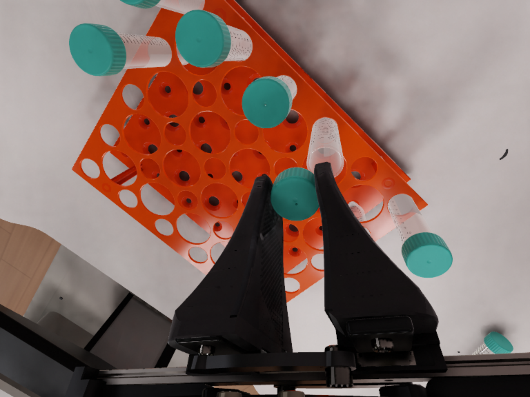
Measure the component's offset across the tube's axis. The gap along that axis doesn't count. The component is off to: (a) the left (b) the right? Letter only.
a
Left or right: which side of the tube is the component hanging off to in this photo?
left
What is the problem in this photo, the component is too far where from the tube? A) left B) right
A
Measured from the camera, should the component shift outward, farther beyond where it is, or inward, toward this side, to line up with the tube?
Inward
